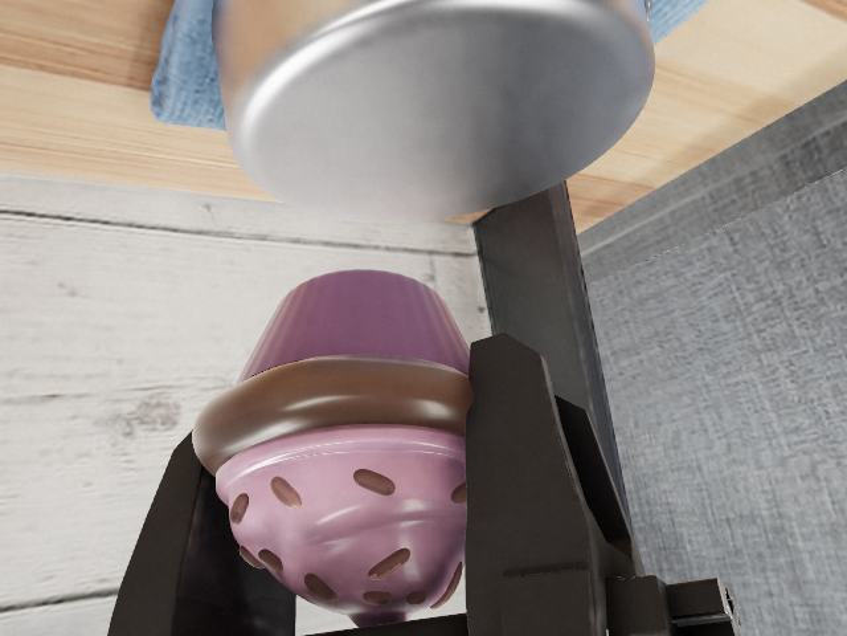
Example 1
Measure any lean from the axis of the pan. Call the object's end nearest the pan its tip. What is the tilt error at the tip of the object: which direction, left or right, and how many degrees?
Right, 6.0°
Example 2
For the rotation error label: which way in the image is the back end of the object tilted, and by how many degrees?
Left, 6.0°
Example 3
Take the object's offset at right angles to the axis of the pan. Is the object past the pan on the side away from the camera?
No
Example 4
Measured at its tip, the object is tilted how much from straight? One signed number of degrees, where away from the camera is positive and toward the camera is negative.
+14.4°
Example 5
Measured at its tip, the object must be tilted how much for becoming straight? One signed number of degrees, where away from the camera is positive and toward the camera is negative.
-14.4°
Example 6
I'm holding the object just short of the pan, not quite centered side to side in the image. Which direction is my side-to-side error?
Leftward.
